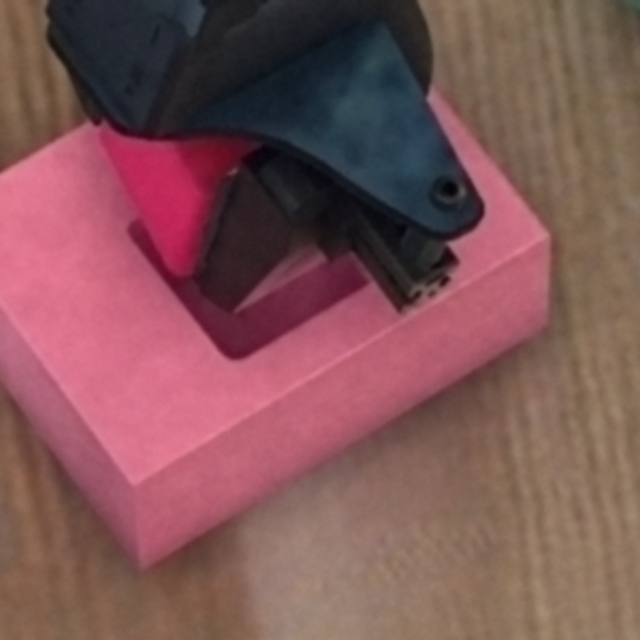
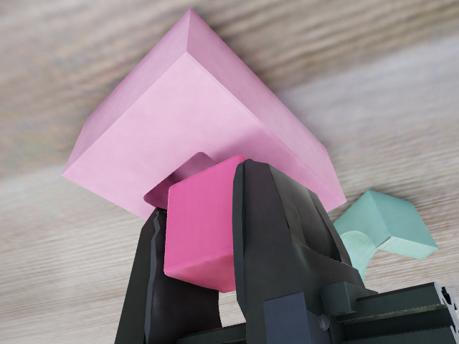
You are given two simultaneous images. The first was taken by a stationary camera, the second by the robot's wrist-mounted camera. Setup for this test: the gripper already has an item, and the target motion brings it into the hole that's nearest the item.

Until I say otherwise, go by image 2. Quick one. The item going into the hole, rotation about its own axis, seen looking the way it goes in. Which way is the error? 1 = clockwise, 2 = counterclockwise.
1
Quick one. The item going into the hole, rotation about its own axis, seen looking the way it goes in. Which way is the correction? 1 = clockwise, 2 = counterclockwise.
2
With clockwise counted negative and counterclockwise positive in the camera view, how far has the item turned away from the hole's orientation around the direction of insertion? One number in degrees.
-7°
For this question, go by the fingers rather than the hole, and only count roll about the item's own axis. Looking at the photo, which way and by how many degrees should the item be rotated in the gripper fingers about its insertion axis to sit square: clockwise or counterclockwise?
counterclockwise, 10°
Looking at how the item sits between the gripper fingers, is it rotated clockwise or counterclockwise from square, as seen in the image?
Clockwise
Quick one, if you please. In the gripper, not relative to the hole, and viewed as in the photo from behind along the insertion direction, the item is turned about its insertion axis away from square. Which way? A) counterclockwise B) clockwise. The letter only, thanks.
B
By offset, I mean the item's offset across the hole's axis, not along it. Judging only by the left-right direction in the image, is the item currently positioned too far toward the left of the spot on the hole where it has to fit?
No
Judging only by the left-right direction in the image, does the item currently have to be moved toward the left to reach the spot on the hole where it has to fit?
Yes
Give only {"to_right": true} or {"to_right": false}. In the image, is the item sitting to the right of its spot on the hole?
{"to_right": true}
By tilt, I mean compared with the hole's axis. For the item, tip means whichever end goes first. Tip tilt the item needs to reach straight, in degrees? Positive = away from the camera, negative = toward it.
+12°
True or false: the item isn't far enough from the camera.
True
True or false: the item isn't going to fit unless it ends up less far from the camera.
False
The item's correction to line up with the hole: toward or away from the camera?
Away
